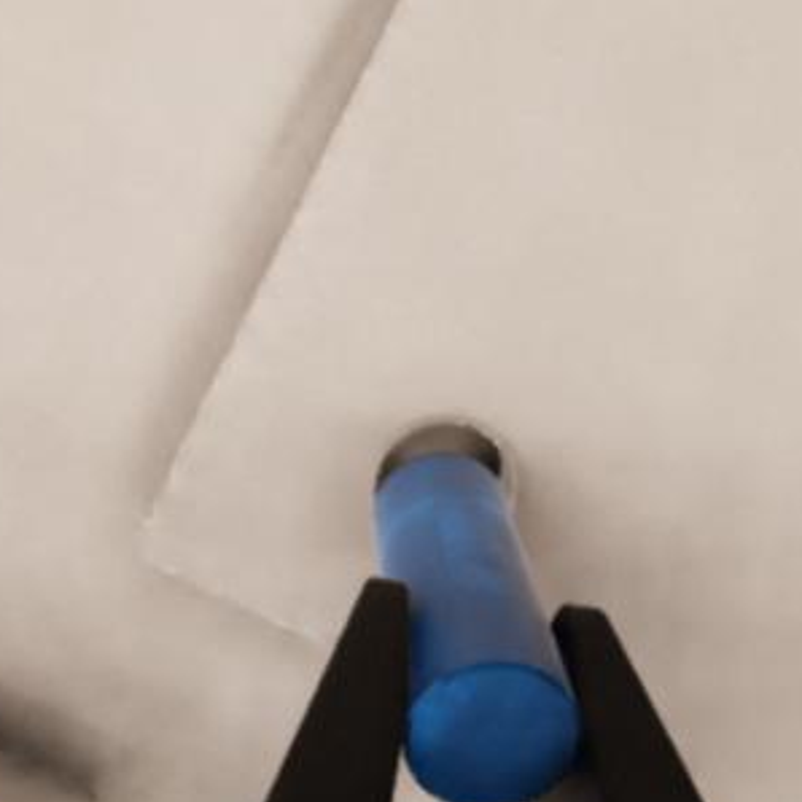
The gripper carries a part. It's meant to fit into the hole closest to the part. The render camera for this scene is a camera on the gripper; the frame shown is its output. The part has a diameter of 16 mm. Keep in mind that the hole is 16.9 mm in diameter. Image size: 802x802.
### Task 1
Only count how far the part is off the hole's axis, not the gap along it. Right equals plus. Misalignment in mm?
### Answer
-1 mm
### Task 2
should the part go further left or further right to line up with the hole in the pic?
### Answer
further right
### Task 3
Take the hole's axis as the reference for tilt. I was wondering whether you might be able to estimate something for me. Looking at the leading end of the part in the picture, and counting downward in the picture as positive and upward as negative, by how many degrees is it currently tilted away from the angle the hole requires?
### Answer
-10°
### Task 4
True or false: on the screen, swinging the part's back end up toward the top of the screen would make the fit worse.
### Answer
False
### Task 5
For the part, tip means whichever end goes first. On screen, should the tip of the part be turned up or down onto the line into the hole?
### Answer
down
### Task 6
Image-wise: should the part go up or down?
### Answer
Up
